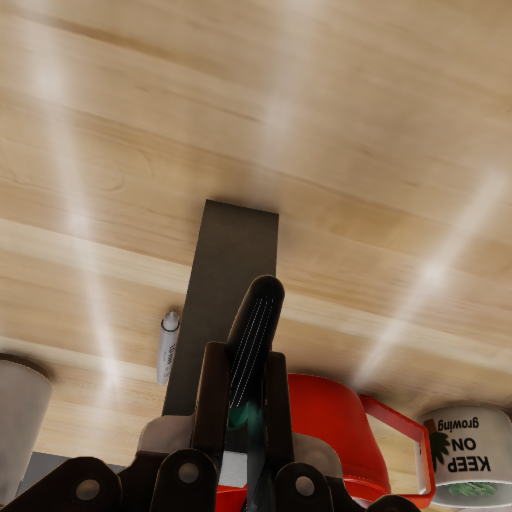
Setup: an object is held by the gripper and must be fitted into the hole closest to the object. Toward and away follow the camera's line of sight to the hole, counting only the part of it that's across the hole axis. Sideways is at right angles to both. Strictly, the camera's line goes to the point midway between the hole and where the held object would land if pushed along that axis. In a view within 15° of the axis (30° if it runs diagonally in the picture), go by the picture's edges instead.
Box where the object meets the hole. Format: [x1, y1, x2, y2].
[130, 270, 330, 470]
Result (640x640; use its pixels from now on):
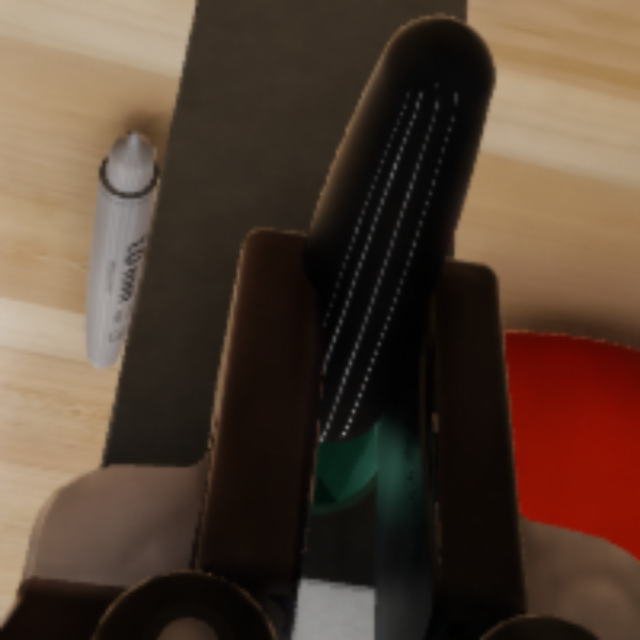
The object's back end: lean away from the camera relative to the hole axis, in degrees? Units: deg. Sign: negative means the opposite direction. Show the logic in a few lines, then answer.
If it were straight, the object would be seen about 25° from end-on
It's seen about 32° from end-on
Its back end leans 32 - 25 = 7° away from the camera, so its leading end points towards the camera
Answer: 7
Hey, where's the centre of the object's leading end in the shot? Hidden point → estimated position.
x=329, y=387
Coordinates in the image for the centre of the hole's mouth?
x=317, y=428
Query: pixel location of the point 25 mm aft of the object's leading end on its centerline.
x=381, y=235
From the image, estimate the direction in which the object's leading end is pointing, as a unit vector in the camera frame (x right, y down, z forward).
[-0.21, 0.72, 0.67]
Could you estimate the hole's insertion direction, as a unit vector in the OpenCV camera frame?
[-0.21, 0.62, 0.76]
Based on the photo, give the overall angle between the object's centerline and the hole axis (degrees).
8
